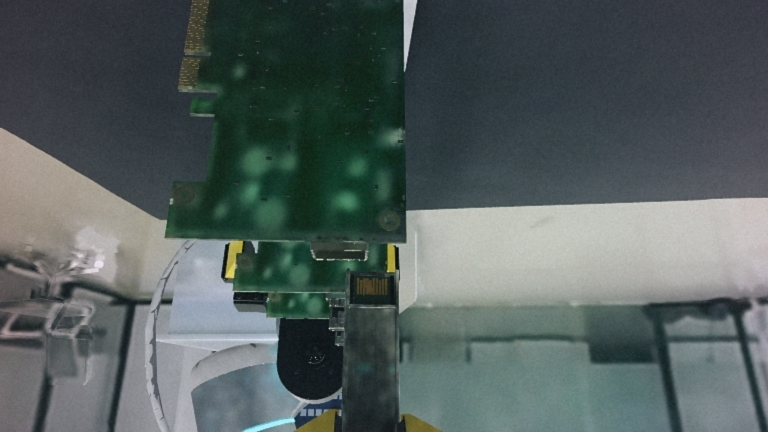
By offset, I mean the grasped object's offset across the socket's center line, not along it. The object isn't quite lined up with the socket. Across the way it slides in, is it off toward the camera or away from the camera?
toward
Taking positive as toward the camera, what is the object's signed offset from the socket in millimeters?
+4.4 mm
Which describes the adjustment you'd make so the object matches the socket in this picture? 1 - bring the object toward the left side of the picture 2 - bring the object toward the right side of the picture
1
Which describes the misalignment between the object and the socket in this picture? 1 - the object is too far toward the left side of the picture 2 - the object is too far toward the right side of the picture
2
